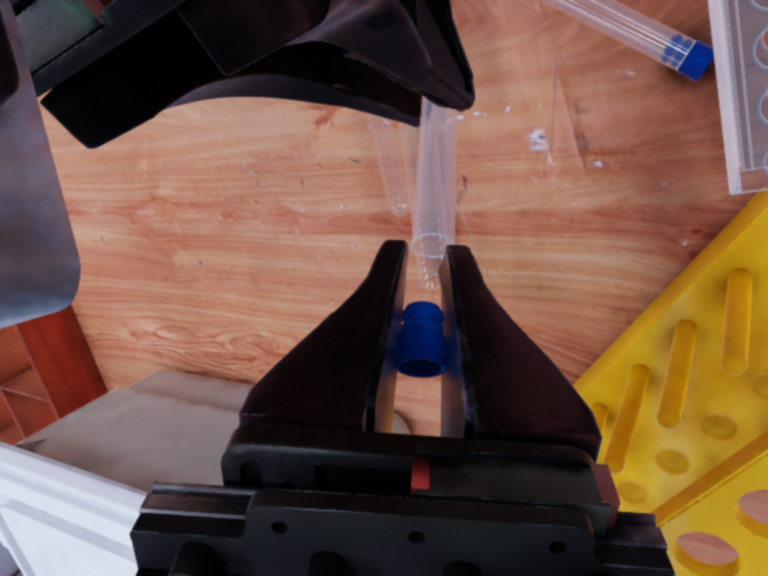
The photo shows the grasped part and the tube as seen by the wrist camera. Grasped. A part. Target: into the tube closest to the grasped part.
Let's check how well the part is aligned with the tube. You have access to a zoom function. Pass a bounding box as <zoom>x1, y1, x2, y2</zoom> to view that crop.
<zoom>340, 210, 530, 400</zoom>
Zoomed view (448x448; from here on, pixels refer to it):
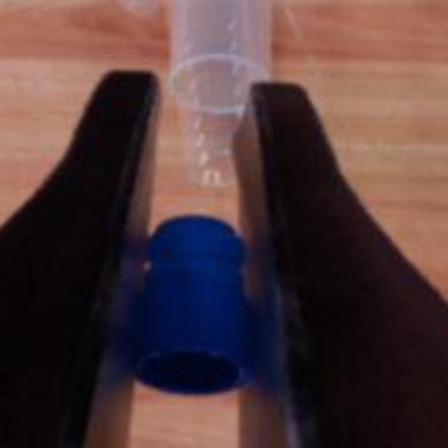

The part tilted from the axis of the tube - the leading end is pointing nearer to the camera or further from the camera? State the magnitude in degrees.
1° further
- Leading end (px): [195, 234]
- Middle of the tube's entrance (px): [219, 85]
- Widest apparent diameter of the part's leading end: 97 px
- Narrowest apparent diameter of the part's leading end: 45 px
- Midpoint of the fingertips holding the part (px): [198, 185]
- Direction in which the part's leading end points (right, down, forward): [0.07, -0.87, 0.49]
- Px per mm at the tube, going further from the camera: 4.6
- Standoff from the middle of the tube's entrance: 0.0201 m
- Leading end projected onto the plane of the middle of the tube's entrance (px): [203, 84]
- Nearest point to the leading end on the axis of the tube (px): [213, 236]
